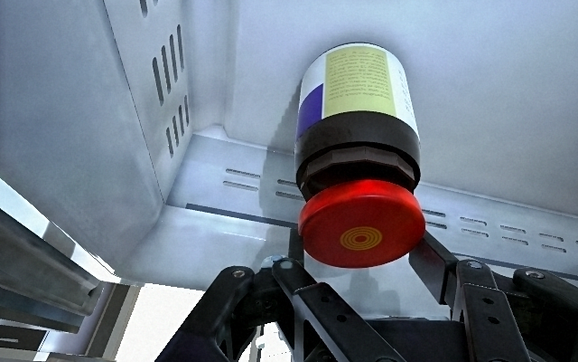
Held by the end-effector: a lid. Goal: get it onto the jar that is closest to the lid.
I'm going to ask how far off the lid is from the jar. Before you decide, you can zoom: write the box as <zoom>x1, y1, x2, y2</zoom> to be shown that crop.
<zoom>270, 130, 490, 350</zoom>
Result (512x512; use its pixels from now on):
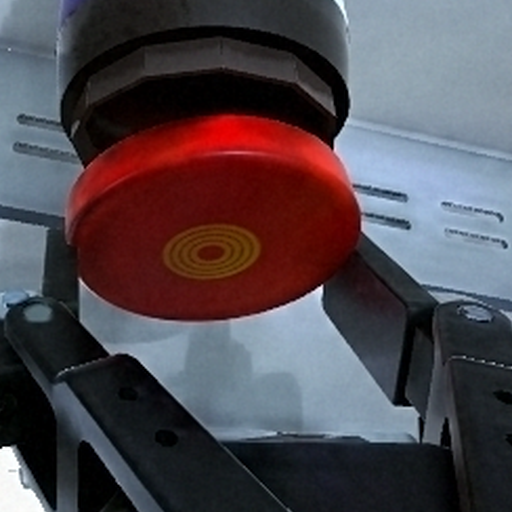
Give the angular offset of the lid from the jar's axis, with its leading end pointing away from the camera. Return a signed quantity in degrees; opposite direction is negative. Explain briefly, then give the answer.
Leading end at [203, 212]
10 mm back along its center line: [210, 249]
If it were straight, that would be at [204, 253]
The difference has a component of 3.3 px closer to the camera
At about 1.81 px/mm, that's 3.3 / 1.81 = 1.8 mm
Its tail end leans asin(1.8 / 10) = 10° that way, so its leading end points farther from the camera
Answer: 10
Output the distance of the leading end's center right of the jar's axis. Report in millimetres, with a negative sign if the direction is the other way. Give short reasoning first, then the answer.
Leading end at [203, 212], jar at [199, 149]
Gap along the axis ≈ 8.8 mm
Pushed straight on, it lands at [202, 179]
Its miss has a component of 1.6 px right
Scale that way ≈ 4.44 px/mm
Offset = 1.6 / 4.44 = 0.4 mm
Answer: 0.4
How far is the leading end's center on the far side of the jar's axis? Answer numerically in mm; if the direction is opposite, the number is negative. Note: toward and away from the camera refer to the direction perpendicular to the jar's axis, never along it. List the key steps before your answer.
Leading end at [203, 212], jar at [199, 149]
Gap along the axis ≈ 8.8 mm
Pushed straight on, it lands at [202, 179]
Its miss has a component of 30.3 px farther from the camera
Scale that way ≈ 2.2 px/mm
Offset = 30.3 / 2.2 = 13.8 mm
Answer: 13.8
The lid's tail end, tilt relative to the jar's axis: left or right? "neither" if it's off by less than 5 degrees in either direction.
Right
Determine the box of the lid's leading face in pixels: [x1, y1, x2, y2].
[65, 113, 348, 286]
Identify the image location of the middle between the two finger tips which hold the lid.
[193, 257]
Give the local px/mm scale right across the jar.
4.6
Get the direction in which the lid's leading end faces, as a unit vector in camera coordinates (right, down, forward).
[0.02, -0.70, 0.72]
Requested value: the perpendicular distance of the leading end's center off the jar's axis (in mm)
13.8 mm
